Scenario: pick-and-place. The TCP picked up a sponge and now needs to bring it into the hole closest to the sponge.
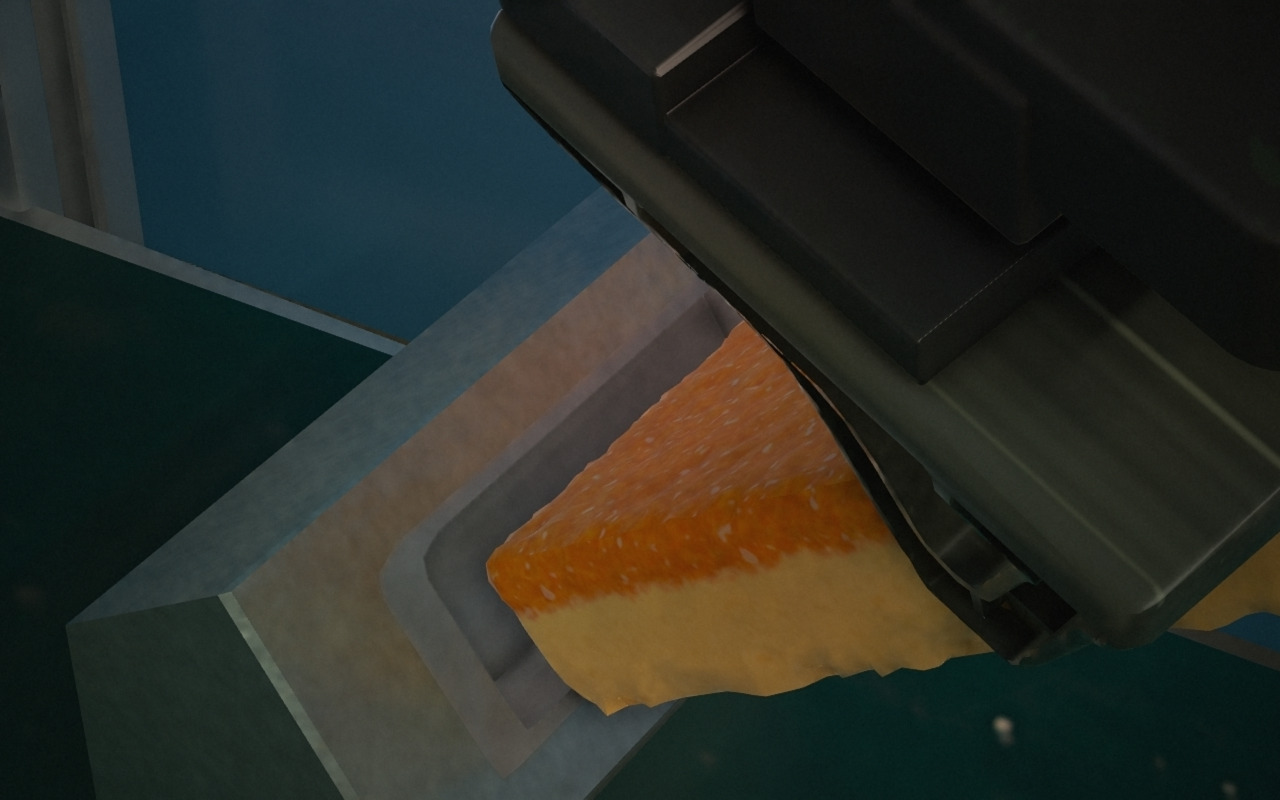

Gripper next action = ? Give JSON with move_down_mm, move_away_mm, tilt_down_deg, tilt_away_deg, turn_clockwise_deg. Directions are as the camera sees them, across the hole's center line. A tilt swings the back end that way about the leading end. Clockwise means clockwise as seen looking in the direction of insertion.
{"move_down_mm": -0.8, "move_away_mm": -4.0, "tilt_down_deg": 1, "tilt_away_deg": 8, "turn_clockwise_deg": 2}
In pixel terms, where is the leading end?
[718, 461]
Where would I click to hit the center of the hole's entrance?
[656, 467]
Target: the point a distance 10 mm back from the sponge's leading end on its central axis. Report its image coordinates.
[772, 447]
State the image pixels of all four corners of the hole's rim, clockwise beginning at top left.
[413, 553], [774, 228], [863, 394], [523, 737]
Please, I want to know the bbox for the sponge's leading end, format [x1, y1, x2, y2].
[481, 241, 920, 684]
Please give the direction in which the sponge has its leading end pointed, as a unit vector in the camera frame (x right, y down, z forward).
[-0.57, 0.17, 0.81]
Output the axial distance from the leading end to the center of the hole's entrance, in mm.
5.9
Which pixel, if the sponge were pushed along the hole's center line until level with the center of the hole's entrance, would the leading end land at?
[682, 468]
